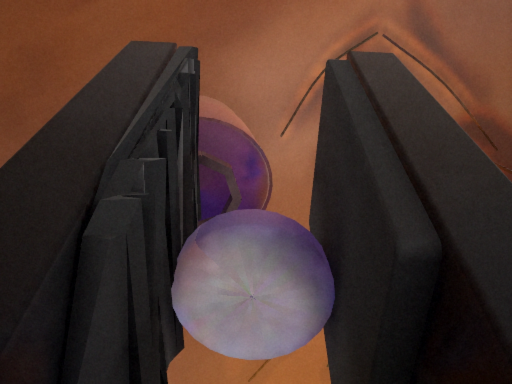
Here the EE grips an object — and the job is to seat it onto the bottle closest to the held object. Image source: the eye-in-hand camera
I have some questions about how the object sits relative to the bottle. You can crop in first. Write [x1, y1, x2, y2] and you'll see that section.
[130, 90, 400, 360]
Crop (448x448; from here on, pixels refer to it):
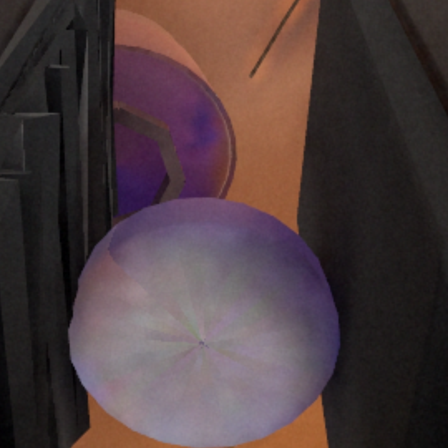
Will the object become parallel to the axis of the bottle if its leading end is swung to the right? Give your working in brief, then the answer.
Leading end at (204, 300)
10 mm back along its center line: (203, 361)
If it were straight, that would be at (221, 366)
The difference has a component of 17.1 px to the left
At about 16.41 px/mm, that's 17.1 / 16.41 = 1.0 mm
Its back end leans asin(1.0 / 10) = 6° that way, so its leading end points to the right
Answer: No
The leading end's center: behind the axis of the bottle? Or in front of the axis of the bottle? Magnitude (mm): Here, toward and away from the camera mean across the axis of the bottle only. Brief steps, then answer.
Leading end at (204, 300), bottle at (114, 178)
Gap along the axis ≈ 23.2 mm
Pushed straight on, it lands at (179, 203)
Its miss has a component of 34.8 px away from the viewer
Scale that way ≈ 9.99 px/mm
Offset = 34.8 / 9.99 = 3.5 mm
Answer: 3.5 mm behind
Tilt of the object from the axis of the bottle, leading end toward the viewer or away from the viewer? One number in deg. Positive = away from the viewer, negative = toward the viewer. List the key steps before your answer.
Leading end at (204, 300)
10 mm back along its center line: (203, 361)
If it were straight, that would be at (221, 366)
The difference has a component of 7.1 px toward the viewer
At about 14.82 px/mm, that's 7.1 / 14.82 = 0.5 mm
Its back end leans asin(0.5 / 10) = 3° that way, so its leading end points away from the viewer
Answer: 3
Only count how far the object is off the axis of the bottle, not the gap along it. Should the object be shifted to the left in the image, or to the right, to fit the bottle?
It should be shifted to the left.
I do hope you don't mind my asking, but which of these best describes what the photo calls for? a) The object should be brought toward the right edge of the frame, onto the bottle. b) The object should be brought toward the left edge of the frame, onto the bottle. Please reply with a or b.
b
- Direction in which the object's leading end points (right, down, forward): [0.00, -0.23, 0.97]
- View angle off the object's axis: 22 degrees
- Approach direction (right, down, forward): [-0.11, -0.26, 0.96]
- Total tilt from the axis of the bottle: 7 degrees
